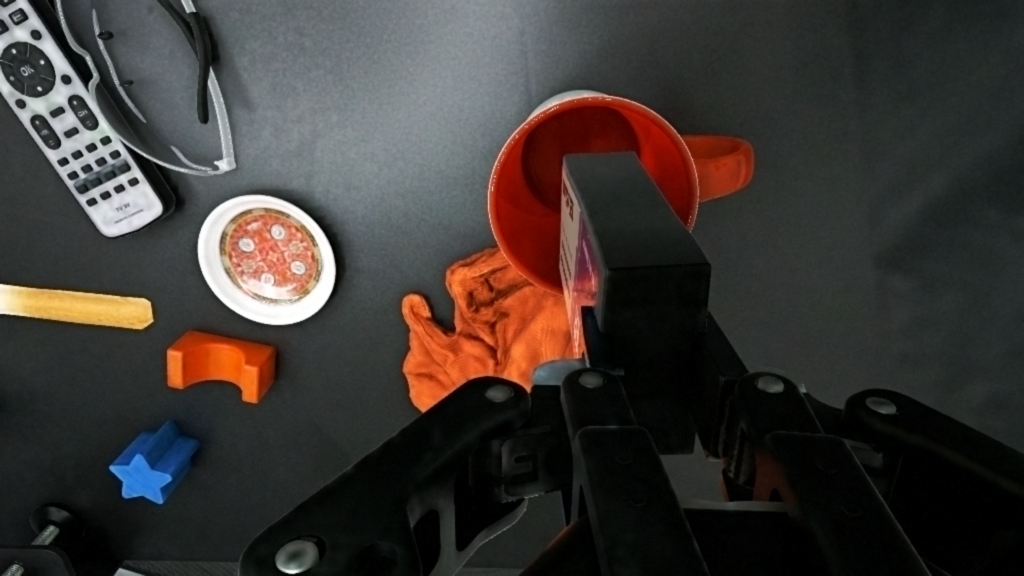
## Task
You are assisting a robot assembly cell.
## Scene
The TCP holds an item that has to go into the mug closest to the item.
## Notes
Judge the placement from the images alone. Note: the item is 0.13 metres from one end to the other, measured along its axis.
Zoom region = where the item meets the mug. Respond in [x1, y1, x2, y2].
[370, 0, 760, 390]
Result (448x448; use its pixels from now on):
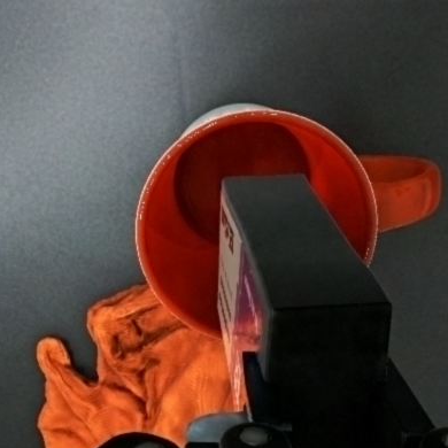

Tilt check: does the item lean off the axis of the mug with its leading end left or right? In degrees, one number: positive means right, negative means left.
-2

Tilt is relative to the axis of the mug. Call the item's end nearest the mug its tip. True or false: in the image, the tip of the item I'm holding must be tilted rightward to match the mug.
True

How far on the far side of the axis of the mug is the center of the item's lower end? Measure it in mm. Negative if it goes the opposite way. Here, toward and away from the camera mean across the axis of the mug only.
3.7

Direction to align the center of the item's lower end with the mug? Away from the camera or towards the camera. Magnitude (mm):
towards, 3.7 mm

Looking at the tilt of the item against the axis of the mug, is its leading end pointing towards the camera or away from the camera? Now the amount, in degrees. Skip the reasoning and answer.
towards, 1°
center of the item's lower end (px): [258, 244]
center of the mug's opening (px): [255, 235]
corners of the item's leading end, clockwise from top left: [222, 172], [303, 173], [291, 312], [215, 310]
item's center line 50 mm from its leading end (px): [275, 291]
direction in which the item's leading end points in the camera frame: [0.01, -0.40, 0.92]
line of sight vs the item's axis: 18°
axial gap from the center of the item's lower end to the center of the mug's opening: 0.6 mm
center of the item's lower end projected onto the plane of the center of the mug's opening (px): [258, 244]
